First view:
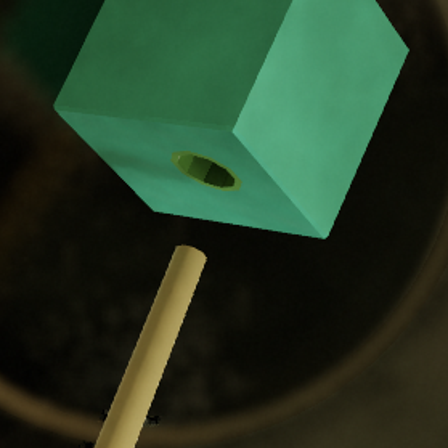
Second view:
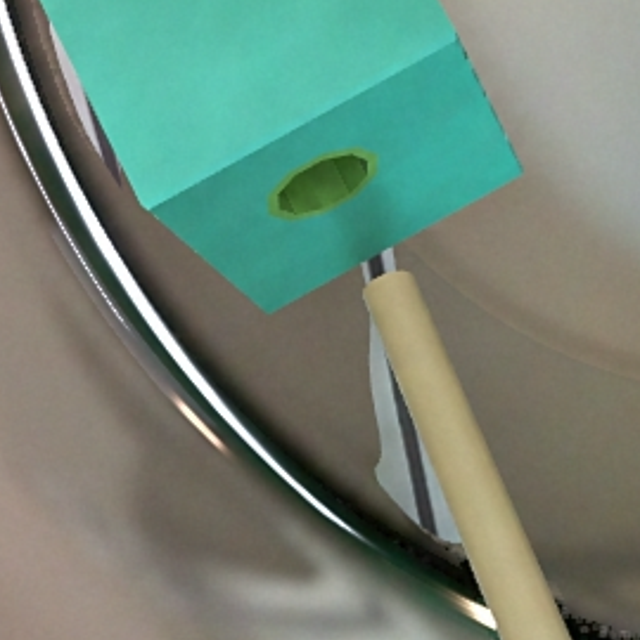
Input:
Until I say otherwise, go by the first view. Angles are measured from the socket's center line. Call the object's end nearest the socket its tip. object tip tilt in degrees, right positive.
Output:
-3

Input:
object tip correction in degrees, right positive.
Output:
3

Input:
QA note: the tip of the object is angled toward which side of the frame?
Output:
Left

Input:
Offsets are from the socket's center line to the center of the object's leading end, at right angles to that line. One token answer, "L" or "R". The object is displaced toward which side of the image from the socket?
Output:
R

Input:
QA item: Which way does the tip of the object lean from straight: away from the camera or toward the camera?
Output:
The tip leans 8° away from the camera.

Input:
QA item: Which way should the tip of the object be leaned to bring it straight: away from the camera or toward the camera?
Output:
The tip should be leaned 8° toward the camera.

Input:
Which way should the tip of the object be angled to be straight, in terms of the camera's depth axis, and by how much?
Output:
Toward the camera, 8°

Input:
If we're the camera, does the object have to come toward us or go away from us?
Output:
away from us

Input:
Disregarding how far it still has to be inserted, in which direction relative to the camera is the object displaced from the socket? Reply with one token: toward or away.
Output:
toward
